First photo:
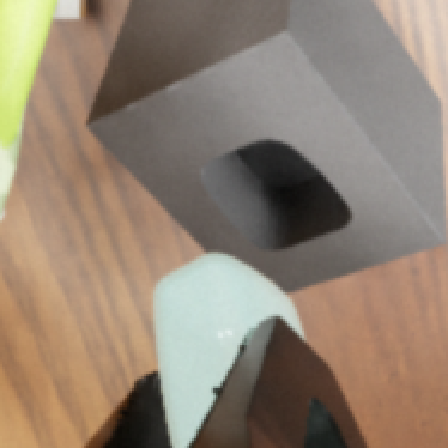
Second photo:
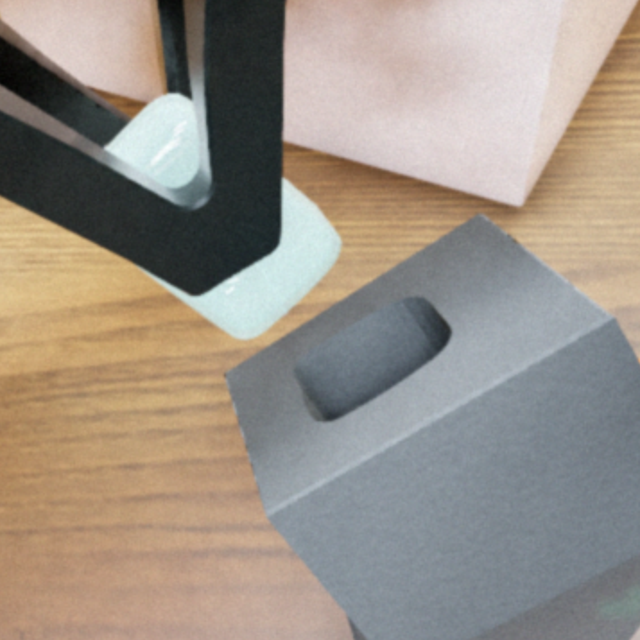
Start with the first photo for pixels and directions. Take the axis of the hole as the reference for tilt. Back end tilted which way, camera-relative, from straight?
Away from the camera.
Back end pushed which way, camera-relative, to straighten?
Toward the camera.
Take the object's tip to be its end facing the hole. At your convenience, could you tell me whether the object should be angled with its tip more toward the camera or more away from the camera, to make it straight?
Away
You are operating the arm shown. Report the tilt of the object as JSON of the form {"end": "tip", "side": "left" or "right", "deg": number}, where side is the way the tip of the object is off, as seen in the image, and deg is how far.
{"end": "tip", "side": "left", "deg": 16}
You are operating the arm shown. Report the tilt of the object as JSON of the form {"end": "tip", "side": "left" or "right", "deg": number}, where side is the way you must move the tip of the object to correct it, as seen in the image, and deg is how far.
{"end": "tip", "side": "right", "deg": 16}
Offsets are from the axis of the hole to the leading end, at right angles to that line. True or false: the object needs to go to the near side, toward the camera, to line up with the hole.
True
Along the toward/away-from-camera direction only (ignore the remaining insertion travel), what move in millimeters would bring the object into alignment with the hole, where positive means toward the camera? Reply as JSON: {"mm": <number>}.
{"mm": 10.5}
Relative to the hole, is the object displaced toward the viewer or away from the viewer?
Away from the viewer
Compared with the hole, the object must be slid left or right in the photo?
Right
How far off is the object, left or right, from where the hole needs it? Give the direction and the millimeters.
6.3 mm left
